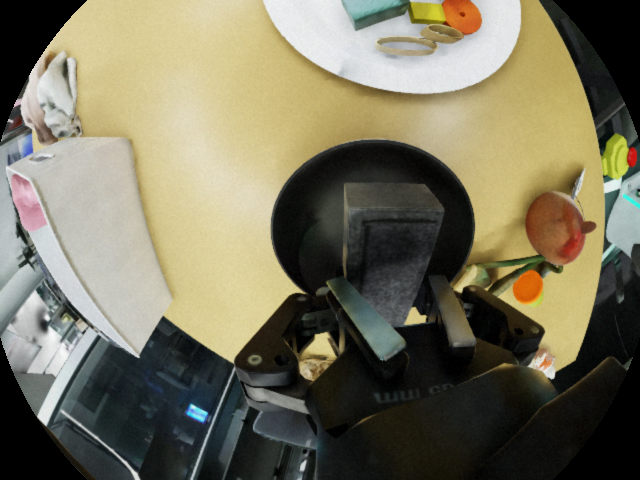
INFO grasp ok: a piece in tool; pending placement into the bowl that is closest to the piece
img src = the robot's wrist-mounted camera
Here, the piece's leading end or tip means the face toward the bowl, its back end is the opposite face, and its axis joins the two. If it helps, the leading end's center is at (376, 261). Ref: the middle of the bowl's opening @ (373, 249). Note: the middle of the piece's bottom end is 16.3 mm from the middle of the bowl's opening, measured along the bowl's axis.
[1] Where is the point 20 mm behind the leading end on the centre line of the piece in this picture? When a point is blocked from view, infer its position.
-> (380, 281)

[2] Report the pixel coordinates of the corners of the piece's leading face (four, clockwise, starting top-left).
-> (344, 182), (425, 183), (393, 309), (340, 311)

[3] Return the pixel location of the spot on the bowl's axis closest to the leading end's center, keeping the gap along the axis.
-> (373, 262)

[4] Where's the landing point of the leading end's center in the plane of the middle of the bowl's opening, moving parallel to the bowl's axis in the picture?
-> (375, 248)

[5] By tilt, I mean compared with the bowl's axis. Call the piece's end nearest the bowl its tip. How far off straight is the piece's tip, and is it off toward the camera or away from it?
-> 4°, toward the camera

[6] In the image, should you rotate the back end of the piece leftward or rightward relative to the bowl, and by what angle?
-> Leftward, 8°

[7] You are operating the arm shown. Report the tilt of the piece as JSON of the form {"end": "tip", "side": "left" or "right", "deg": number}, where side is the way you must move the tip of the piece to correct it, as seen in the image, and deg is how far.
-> {"end": "tip", "side": "right", "deg": 8}

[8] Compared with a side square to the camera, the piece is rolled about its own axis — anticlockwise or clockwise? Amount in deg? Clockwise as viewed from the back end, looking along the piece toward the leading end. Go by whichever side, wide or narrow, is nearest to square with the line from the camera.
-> 16° clockwise

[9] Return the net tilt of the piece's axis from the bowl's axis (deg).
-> 9
